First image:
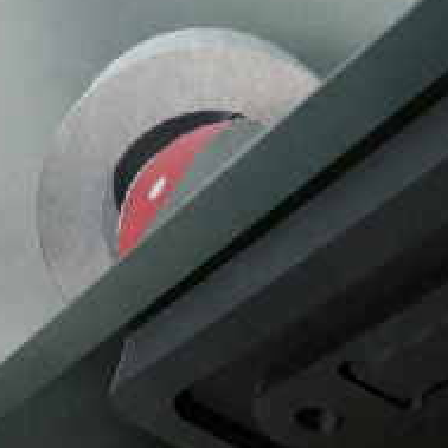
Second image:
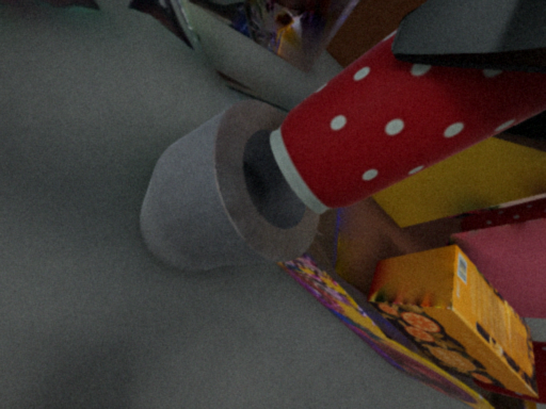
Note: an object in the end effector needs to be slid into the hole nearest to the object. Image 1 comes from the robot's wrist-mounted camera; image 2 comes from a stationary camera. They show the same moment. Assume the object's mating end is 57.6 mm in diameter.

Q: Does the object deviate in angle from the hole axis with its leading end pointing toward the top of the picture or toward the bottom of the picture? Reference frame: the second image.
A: Down
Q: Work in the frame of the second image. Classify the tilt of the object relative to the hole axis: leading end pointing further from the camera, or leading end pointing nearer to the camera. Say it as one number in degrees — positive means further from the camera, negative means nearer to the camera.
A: -13
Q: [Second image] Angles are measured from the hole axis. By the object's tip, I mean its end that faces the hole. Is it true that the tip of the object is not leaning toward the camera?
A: No
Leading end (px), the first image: (218, 235)
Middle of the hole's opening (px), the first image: (213, 220)
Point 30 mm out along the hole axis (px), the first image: (217, 255)
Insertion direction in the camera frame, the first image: [-0.22, -0.10, 0.97]
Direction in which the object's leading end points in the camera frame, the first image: [-0.49, 0.04, 0.87]
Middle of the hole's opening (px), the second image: (279, 178)
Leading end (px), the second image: (299, 171)
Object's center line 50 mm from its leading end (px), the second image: (389, 115)
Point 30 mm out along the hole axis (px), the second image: (326, 163)
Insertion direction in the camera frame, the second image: [-0.77, 0.19, 0.61]
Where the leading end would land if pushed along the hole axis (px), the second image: (280, 177)
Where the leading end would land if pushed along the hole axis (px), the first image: (216, 220)
